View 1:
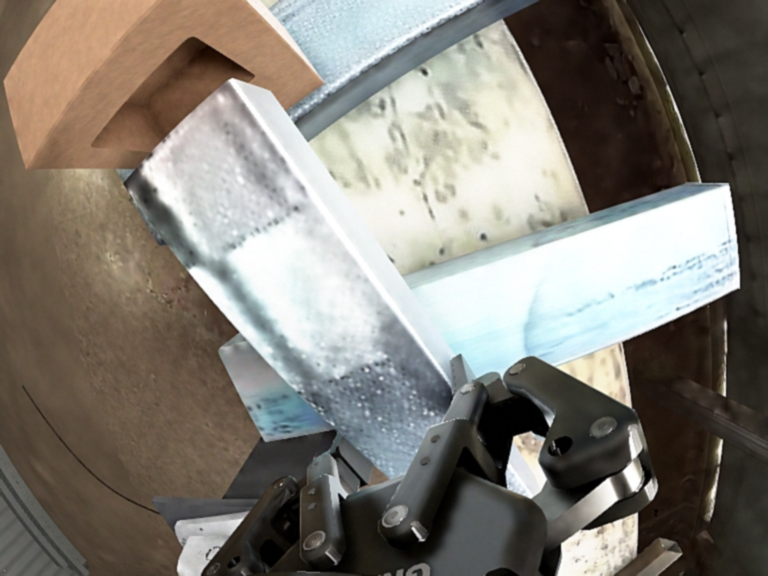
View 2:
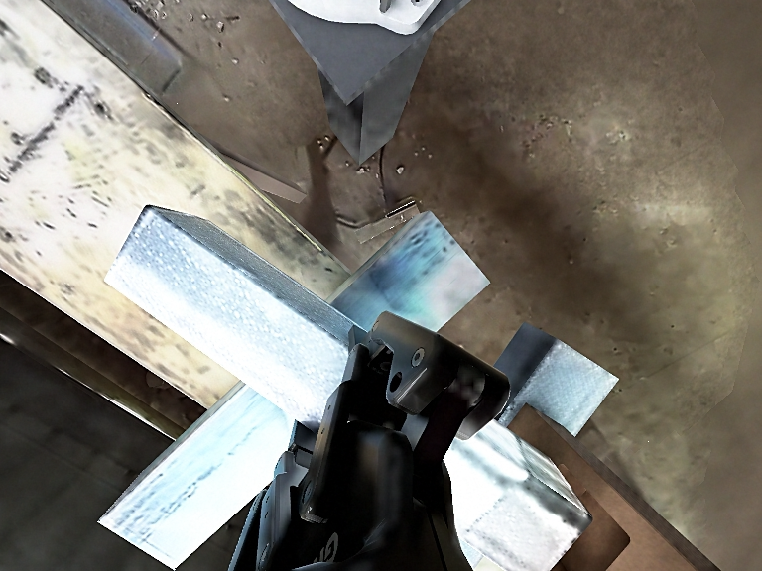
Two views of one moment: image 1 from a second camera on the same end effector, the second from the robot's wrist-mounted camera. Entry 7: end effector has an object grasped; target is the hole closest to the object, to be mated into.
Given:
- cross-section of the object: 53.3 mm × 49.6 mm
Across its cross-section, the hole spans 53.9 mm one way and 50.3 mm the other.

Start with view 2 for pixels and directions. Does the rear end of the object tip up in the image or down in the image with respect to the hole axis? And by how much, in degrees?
6° up
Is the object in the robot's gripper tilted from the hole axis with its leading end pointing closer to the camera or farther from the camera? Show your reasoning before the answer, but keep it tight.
Leading end at (540, 515)
50 mm back along its center line: (471, 466)
If it were straight, that would be at (478, 481)
The difference has a component of 11.9 px farther from the camera
At about 1.24 px/mm, that's 11.9 / 1.24 = 9.6 mm
Its rear end leans asin(9.6 / 50) = 11° that way, so its leading end points closer to the camera
Answer: closer
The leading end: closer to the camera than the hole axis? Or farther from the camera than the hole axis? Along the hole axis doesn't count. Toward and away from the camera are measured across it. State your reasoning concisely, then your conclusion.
View 2: leading end at (540, 515), hole at (563, 528)
View 1: leading end at (200, 130), hole at (176, 105)
Let g be the gap along the axis, d the offset away from view 2's camera, and s the offset downward in view 2
s ≈ -0.4 mm
In view 2 it looks 12.3 mm out along the axis: 0.6 g + 0.8 d = 12.3
In view 1 it looks 13.8 mm out along the axis: 0.85 g + 0.31 d - 0.43 s = 13.8
Solving: g = 14.4 mm, d = 4.6 mm
Answer: farther
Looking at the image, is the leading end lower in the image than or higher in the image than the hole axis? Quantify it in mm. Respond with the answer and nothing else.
0.4 mm higher
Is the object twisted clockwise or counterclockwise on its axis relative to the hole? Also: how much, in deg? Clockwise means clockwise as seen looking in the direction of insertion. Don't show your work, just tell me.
1° clockwise
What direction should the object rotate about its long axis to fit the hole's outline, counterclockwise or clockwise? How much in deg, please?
1° counterclockwise
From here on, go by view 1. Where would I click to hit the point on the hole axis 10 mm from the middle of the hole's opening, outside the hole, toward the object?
(186, 124)
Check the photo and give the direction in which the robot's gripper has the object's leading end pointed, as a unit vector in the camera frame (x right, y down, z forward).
[-0.55, -0.76, -0.36]
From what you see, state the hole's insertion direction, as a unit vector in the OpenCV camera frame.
[-0.54, -0.83, -0.15]
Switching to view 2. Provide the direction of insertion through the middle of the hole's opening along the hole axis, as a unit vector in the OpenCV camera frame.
[0.82, 0.54, 0.18]
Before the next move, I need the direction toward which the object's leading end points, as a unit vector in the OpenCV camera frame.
[0.82, 0.57, -0.04]
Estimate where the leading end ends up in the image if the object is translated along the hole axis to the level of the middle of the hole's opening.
(557, 524)
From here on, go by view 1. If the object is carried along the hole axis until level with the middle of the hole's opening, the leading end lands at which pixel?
(185, 103)
